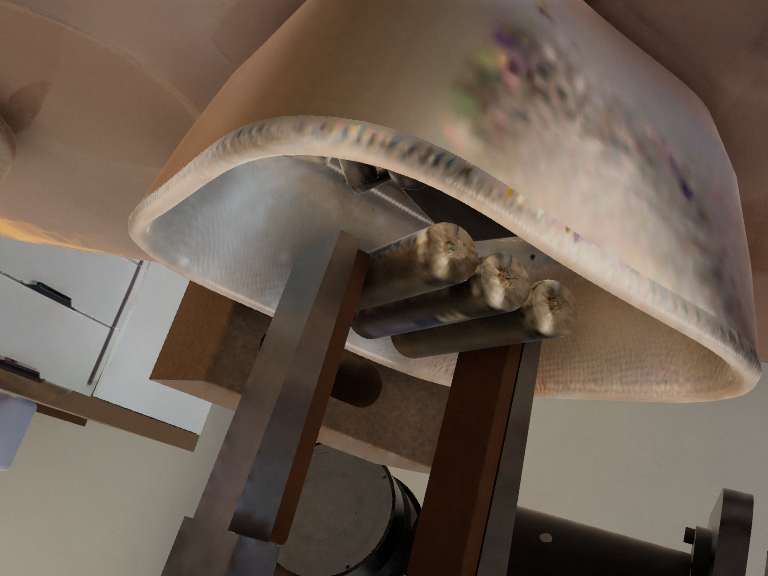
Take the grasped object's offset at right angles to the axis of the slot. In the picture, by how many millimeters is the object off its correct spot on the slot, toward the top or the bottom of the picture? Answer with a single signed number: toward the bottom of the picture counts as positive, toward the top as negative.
-10 mm
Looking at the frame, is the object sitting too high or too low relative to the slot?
Too high
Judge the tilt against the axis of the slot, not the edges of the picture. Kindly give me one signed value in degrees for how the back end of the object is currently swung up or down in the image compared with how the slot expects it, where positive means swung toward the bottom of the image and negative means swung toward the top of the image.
-3°
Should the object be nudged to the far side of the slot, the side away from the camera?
Yes
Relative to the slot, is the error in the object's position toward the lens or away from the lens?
Toward the lens
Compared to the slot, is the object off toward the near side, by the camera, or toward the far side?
Toward the near side, 1 mm.
